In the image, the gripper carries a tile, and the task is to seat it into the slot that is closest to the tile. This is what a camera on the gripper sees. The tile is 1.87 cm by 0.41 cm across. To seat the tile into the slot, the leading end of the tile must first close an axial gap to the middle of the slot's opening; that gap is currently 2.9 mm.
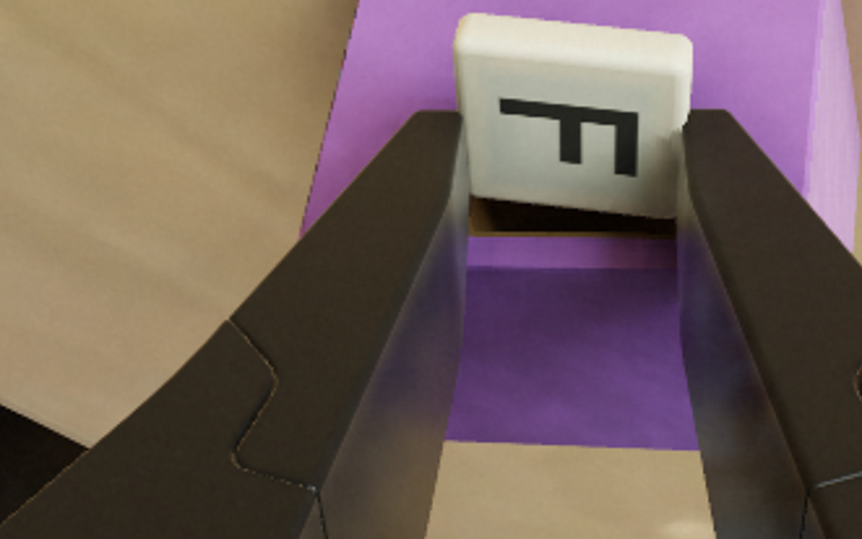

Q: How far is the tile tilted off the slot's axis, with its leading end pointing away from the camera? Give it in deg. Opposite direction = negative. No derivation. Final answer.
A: -3
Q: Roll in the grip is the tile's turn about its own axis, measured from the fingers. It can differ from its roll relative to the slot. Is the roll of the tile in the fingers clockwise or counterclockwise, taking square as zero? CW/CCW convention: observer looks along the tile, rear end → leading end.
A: Clockwise
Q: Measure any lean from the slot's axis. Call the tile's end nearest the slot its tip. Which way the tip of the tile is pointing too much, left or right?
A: It points too much to the left.
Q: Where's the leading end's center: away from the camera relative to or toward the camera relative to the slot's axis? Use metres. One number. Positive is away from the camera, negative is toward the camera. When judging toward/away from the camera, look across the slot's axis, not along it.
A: -0.0005
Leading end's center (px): (573, 194)
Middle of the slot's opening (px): (578, 208)
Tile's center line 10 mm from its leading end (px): (573, 113)
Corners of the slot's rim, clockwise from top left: (476, 184), (691, 185), (685, 233), (467, 231)
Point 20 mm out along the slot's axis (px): (526, 70)
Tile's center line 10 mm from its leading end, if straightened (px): (548, 126)
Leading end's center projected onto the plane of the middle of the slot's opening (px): (580, 212)
